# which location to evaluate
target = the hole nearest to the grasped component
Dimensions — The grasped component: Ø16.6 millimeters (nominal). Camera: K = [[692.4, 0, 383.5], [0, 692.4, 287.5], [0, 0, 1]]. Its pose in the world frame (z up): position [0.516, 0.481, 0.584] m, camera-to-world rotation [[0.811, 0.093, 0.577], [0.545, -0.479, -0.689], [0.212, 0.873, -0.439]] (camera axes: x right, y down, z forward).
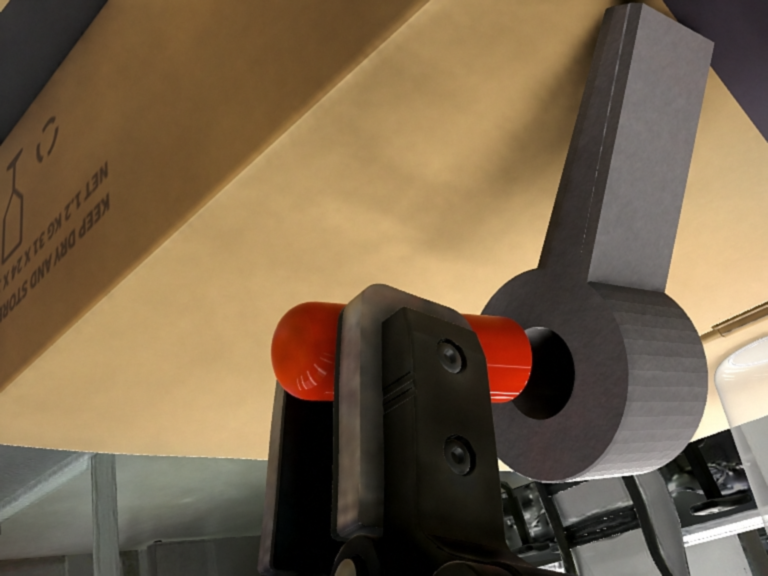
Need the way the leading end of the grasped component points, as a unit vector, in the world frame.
[1.00, 0.01, 0.01]
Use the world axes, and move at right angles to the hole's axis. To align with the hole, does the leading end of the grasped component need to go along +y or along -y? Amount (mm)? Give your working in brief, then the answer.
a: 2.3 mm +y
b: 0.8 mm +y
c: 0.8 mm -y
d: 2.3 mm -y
Move toward the bottom of the picture ≈ 2.3 mm, along [0.00, -0.42, 0.91]
Move to the far side ≈ -3.6 mm, along [0.00, -0.91, -0.42]
y: 2.3 × -0.42 + -3.6 × -0.91 = 2.3 mm
So: a
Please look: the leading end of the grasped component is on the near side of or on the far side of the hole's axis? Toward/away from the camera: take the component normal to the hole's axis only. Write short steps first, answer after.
Leading end at (501, 359), hole at (537, 372)
Gap along the axis ≈ 6.4 mm
Pushed straight in, it lands at (524, 360)
Its miss has a component of 13.5 px to the far side
Scale that way ≈ 3.8 px/mm
Offset = 13.5 / 3.8 = 3.6 mm
So: Far side
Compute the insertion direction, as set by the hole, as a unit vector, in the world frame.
[1.00, 0.00, 0.00]
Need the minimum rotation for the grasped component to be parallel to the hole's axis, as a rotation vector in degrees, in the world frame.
[0, 0, -1]
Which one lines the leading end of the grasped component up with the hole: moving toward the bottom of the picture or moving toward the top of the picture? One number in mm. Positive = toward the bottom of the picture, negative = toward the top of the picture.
2.3
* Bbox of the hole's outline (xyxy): [504, 327, 574, 419]
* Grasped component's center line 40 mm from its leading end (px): (324, 351)
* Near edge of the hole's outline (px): (575, 374)
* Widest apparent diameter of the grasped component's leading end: 85 px
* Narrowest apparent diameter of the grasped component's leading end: 60 px
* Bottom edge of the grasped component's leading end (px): (500, 402)
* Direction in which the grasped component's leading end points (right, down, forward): [0.82, 0.09, 0.56]
